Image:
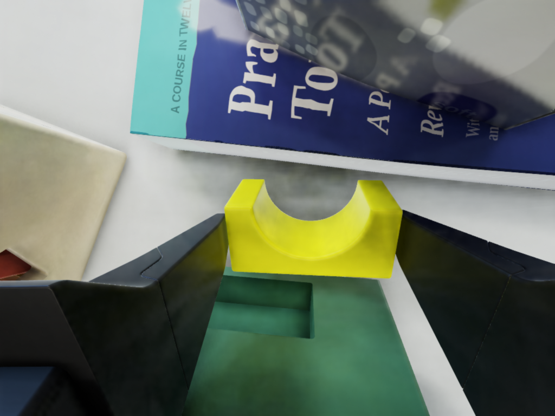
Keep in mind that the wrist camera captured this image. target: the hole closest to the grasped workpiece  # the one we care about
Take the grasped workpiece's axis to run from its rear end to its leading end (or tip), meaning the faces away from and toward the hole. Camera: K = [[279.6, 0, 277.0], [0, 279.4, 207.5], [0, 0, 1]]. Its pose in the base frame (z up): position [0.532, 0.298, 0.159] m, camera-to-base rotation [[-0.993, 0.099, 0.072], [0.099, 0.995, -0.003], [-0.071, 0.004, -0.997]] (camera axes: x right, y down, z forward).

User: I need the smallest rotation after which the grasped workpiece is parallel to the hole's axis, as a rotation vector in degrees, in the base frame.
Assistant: [1, -2, -4]
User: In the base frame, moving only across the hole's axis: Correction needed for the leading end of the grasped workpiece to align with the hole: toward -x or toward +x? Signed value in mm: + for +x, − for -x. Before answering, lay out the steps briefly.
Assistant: Move to the right ≈ -28.2 mm, along [-0.99, 0.14, -0.07]
Move away from the viewer ≈ -8.1 mm, along [0.01, -0.41, -0.91]
x: -28.2 × -0.99 + -8.1 × 0.01 = 27.8 mm
=> +27.8
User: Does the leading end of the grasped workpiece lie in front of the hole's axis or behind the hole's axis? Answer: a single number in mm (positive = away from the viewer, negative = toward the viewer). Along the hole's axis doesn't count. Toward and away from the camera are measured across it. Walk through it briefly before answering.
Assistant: Leading end at [309, 253], hole at [240, 300]
Gap along the axis ≈ 19.6 mm
Pushed straight in, it lands at [305, 290]
Its miss has a component of 12.9 px away from the viewer
Scale that way ≈ 1.59 px/mm
Offset = 12.9 / 1.59 = 8.1 mm
=> +8.1
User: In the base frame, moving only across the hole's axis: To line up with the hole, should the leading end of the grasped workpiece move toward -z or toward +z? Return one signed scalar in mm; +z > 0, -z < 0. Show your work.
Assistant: Move to the right ≈ -28.2 mm, along [-0.99, 0.14, -0.07]
Move away from the viewer ≈ -8.1 mm, along [0.01, -0.41, -0.91]
z: -28.2 × -0.07 + -8.1 × -0.91 = 9.3 mm
=> +9.3
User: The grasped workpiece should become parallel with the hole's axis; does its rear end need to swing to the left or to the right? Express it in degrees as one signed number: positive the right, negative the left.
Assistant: +4
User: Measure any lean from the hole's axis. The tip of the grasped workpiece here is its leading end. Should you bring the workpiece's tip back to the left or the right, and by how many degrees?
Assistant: The left, 4°
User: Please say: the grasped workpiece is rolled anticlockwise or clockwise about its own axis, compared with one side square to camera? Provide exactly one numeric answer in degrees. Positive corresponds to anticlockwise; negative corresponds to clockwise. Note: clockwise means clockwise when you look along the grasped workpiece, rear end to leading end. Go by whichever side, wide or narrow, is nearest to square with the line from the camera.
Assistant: 0
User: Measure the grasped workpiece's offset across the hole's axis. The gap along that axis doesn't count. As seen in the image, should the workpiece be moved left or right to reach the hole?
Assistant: Left
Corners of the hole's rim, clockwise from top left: [184, 271], [312, 282], [314, 339], [152, 322]
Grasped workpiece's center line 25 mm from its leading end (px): [310, 199]
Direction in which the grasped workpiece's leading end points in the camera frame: [0.03, 0.91, 0.42]
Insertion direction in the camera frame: [-0.04, 0.91, 0.41]
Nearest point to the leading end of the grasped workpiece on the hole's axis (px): [239, 262]
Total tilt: 4°
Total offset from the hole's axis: 29.4 mm
